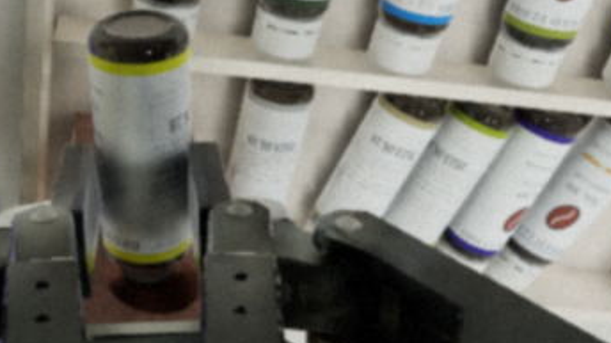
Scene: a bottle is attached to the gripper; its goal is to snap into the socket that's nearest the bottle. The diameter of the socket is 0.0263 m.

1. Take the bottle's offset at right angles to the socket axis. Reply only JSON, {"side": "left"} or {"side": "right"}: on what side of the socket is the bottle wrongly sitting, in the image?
{"side": "left"}

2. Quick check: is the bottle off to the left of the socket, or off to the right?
It's off to the left.

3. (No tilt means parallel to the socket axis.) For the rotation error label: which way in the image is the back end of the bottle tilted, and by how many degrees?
Left, 10°

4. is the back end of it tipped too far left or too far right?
left
